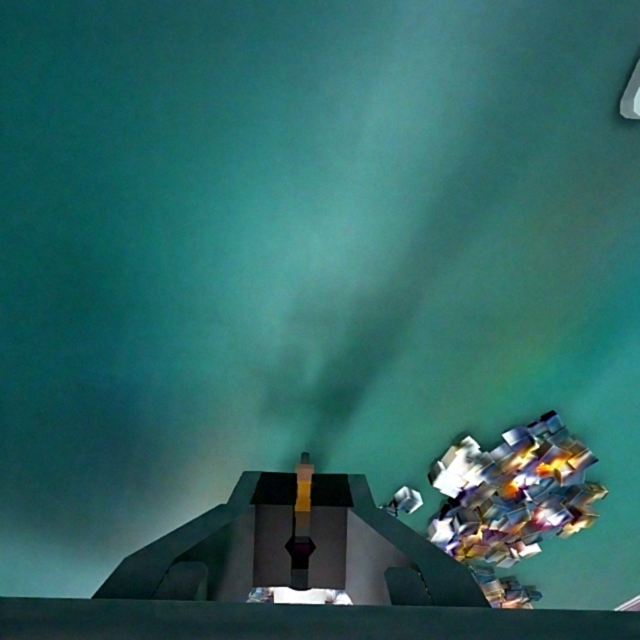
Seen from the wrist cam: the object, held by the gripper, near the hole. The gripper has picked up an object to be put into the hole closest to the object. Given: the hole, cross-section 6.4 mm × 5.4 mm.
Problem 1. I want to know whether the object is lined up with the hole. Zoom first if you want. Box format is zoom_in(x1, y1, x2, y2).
zoom_in(230, 450, 370, 590)
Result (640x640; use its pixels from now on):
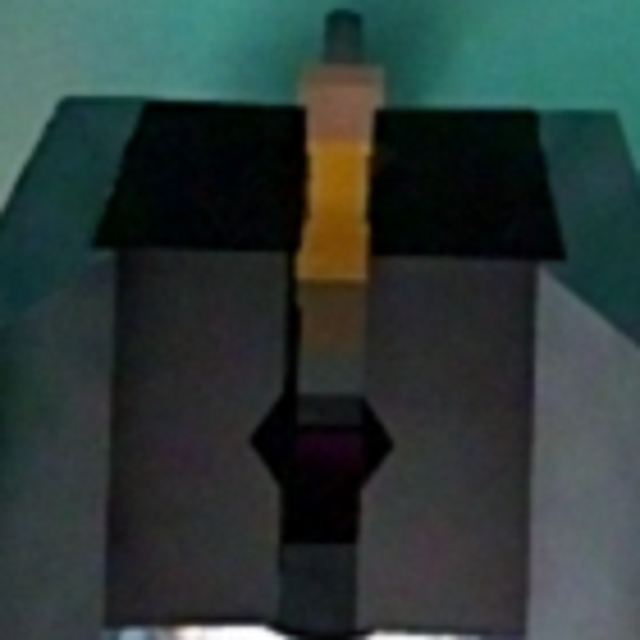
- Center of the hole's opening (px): (330, 482)
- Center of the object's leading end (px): (332, 365)
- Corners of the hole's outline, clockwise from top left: (282, 432), (381, 433), (381, 534), (276, 533)
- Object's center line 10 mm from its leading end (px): (337, 201)
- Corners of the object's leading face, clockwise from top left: (291, 336), (377, 339), (376, 395), (285, 393)
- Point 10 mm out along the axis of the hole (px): (336, 390)
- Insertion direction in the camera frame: [-0.06, 0.90, 0.43]
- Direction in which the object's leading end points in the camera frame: [-0.03, 1.00, 0.06]
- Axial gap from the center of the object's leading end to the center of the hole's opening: 12.1 mm
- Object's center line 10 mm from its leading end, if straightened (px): (339, 260)
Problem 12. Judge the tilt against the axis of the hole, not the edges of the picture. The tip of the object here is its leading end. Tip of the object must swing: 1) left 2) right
1
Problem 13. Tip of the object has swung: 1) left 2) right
2
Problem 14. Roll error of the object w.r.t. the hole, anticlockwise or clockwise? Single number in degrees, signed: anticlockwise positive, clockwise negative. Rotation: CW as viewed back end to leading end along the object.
-2
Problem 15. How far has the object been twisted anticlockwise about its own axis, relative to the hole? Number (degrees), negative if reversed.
-2
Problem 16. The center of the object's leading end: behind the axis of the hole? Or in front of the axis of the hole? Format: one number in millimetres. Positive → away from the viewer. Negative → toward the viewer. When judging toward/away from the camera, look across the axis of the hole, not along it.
0.2
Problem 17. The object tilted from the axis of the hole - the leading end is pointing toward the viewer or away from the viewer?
Toward
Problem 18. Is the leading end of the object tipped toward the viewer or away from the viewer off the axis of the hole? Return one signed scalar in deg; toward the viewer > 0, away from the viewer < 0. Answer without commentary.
22
